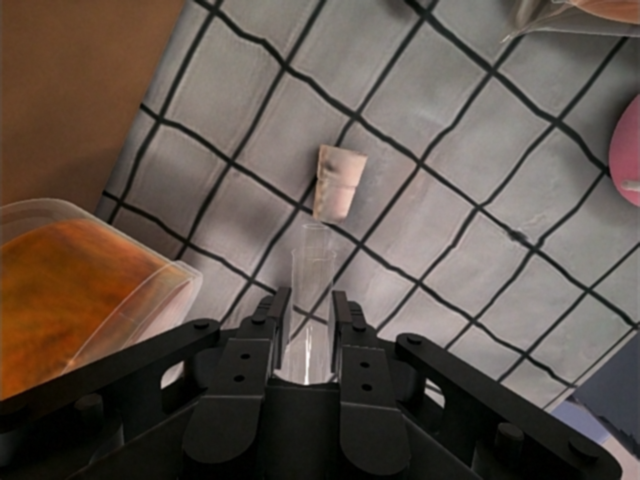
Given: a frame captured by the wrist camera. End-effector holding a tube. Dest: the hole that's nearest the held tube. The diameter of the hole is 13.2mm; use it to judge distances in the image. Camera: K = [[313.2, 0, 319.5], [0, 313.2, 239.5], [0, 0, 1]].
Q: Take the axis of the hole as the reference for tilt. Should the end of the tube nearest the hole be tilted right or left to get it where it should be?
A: right

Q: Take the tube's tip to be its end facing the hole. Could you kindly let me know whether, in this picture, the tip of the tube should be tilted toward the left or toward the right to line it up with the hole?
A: The tip should be tilted toward the right.

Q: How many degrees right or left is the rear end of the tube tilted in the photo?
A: 9° right.

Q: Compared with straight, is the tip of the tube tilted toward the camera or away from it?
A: The tip is tilted 3° away from the camera.

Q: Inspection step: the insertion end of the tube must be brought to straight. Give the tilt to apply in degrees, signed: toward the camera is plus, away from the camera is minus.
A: 3°

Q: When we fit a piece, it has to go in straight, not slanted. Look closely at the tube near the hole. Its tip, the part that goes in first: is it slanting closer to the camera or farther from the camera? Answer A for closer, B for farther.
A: B

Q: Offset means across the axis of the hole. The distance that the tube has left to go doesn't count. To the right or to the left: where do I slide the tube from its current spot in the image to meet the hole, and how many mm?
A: To the right, 5.0 mm
